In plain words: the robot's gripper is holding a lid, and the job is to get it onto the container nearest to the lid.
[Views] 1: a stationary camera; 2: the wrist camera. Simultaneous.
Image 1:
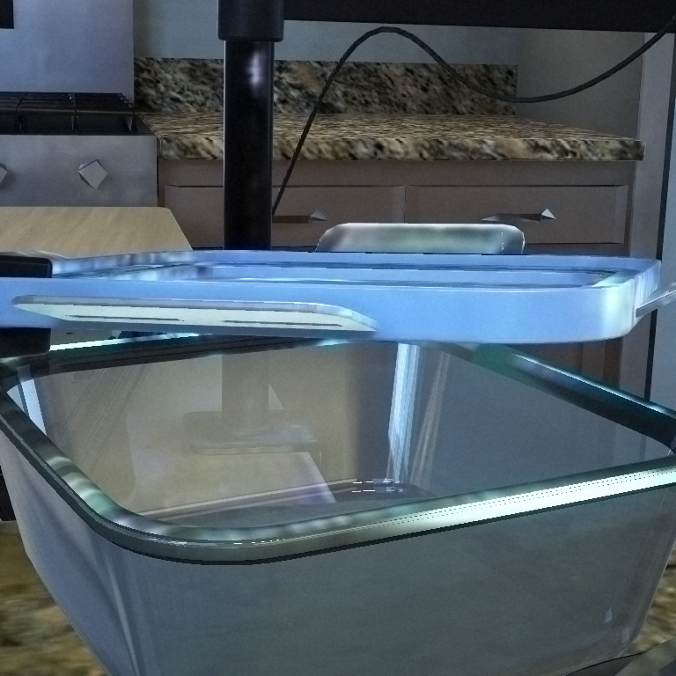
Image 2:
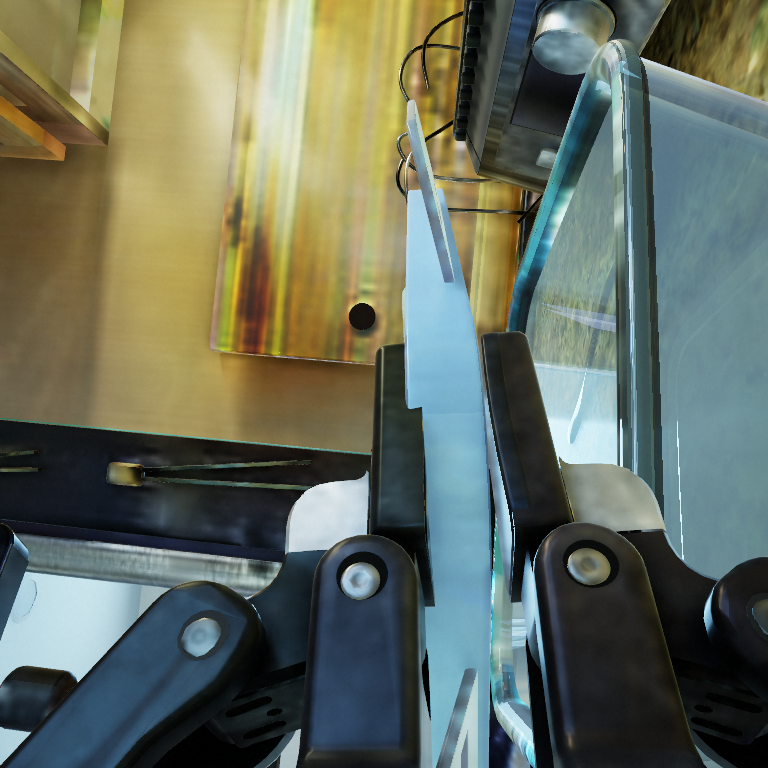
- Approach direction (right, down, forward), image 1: [-0.02, 0.97, 0.23]
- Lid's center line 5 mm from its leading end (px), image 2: (441, 509)
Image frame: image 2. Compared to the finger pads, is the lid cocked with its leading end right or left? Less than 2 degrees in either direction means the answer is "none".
Right
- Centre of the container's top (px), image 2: (533, 438)
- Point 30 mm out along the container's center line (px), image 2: (429, 428)
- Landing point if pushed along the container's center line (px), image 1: (332, 370)
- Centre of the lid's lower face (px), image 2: (458, 508)
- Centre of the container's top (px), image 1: (321, 394)
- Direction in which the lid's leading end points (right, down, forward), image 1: [0.00, 0.99, 0.11]
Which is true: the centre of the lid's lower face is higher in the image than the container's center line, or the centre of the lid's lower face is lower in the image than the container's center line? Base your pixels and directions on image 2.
Lower
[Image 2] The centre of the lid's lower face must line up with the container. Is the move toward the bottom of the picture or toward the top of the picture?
Up
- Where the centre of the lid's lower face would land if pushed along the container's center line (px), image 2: (522, 515)
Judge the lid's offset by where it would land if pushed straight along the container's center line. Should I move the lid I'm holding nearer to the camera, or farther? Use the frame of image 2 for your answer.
I should move it nearer.
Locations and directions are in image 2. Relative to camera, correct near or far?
Near
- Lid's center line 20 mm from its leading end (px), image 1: (333, 233)
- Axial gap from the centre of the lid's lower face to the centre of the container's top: 19.3 mm
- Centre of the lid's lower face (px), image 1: (333, 305)
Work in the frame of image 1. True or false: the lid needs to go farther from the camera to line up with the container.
False
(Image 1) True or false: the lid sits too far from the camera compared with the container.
True
